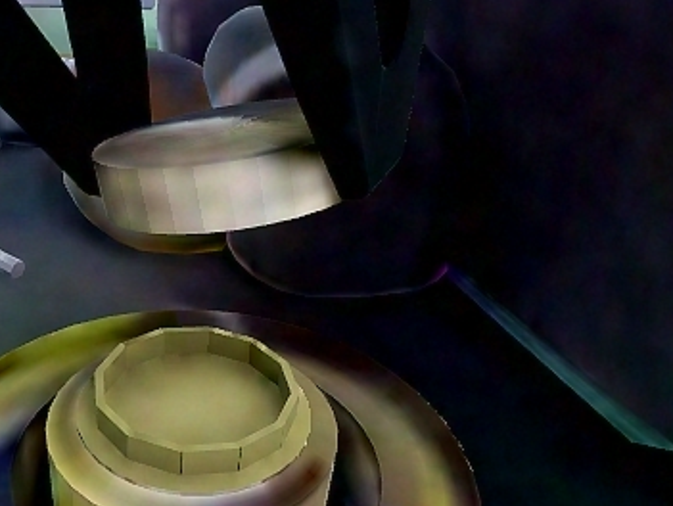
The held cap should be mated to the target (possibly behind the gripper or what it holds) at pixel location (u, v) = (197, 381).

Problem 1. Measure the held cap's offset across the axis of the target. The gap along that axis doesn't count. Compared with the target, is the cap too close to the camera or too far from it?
Too far
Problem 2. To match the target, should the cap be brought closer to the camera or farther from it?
Closer
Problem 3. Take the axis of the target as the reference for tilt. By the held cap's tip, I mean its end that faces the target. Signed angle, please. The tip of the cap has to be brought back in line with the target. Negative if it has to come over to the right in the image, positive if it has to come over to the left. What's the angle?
13°
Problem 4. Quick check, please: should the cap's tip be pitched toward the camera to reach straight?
No
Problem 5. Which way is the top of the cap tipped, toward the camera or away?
away
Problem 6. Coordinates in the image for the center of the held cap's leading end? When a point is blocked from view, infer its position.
[240, 186]
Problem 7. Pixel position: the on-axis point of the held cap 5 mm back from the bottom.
[234, 152]
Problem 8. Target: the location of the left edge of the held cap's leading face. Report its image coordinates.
[107, 206]
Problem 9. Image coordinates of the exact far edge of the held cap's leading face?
[243, 154]
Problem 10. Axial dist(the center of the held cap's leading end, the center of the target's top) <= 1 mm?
No
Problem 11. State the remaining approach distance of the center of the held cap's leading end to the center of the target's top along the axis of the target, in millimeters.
32.9 mm
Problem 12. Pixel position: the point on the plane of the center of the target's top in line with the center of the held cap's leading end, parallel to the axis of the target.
[226, 365]
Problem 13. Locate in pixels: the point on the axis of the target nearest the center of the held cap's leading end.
[206, 197]
